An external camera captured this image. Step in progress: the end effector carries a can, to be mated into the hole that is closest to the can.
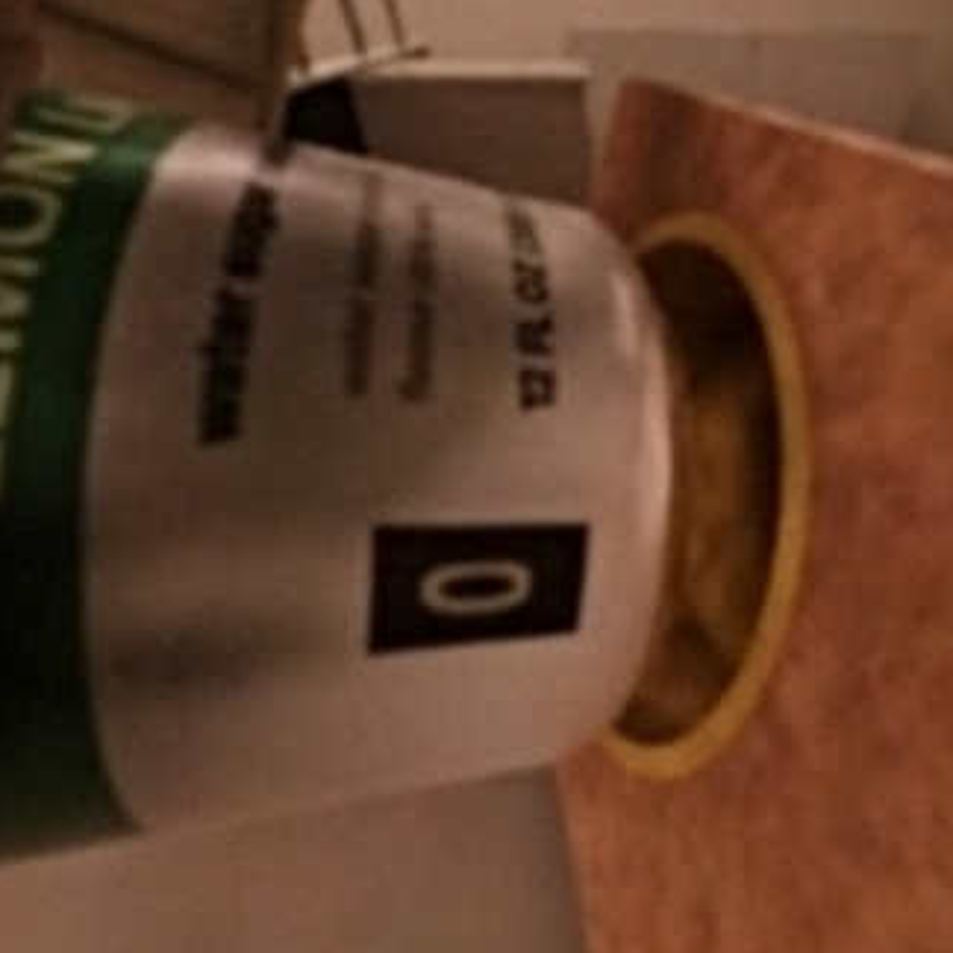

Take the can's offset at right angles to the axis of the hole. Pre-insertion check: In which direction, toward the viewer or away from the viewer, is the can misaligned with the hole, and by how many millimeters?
Toward the viewer, 3.5 mm
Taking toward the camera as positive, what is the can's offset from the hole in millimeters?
3.5 mm
